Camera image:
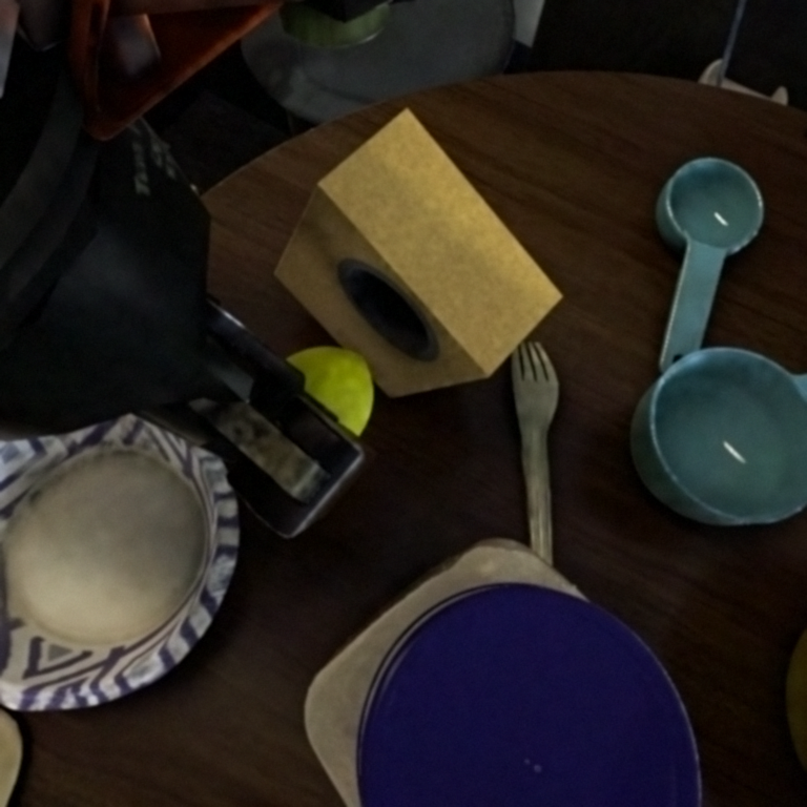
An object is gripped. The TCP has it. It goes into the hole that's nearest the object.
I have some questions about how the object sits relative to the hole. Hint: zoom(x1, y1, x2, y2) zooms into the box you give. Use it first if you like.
zoom(230, 200, 460, 430)
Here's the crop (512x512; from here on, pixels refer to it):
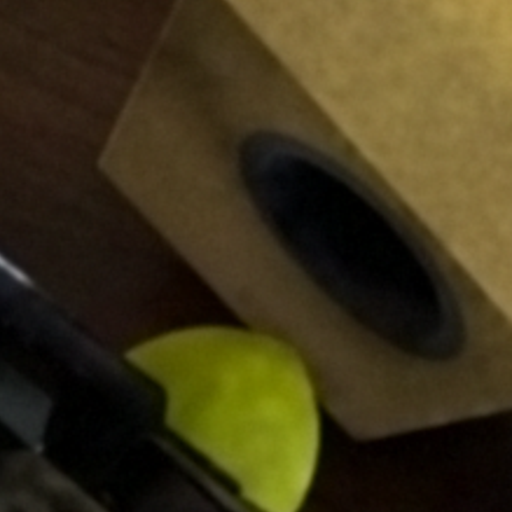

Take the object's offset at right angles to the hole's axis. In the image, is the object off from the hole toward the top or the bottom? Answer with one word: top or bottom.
bottom

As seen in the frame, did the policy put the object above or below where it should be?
Below

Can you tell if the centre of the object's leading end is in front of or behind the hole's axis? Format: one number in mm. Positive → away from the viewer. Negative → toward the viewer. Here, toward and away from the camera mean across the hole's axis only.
6

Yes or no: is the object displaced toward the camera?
No

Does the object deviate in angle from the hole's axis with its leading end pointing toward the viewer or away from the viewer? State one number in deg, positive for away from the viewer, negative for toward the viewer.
-1

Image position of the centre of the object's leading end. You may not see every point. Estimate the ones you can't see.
(292, 350)

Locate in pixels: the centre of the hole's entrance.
(348, 251)

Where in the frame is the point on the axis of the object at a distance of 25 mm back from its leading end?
(204, 440)

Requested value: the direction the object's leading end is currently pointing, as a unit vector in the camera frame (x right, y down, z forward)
[0.66, -0.71, 0.26]

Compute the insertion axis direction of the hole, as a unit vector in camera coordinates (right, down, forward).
[0.66, -0.69, 0.28]

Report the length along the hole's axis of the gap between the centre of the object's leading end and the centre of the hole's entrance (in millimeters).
21 mm

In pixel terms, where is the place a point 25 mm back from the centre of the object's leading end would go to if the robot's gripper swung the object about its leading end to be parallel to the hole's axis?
(202, 438)

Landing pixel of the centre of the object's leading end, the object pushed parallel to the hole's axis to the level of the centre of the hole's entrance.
(363, 280)

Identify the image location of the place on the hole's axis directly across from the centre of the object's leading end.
(275, 321)
